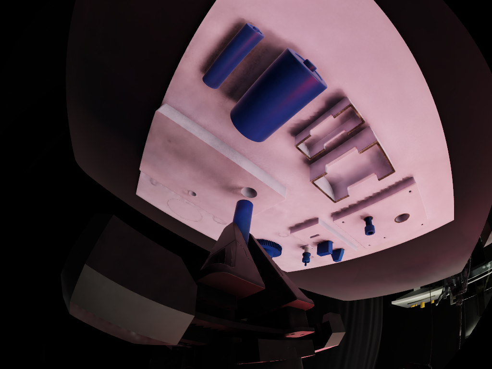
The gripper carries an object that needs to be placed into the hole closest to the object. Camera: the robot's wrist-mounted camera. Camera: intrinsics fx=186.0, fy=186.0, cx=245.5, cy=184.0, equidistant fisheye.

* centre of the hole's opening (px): (249, 192)
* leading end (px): (244, 204)
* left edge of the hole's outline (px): (241, 190)
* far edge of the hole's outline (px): (247, 197)
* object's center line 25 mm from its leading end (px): (240, 227)
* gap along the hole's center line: 22 mm
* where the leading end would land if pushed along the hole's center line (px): (249, 186)
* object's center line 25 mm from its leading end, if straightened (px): (238, 228)

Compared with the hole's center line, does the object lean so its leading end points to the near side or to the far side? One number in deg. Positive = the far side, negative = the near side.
5

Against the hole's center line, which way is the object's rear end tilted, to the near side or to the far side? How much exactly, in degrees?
near side, 5°

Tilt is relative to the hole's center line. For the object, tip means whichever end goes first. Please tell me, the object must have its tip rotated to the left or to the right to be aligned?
To the right.

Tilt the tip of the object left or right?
Right

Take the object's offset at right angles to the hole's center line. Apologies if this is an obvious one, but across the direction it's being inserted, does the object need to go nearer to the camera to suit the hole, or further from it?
further
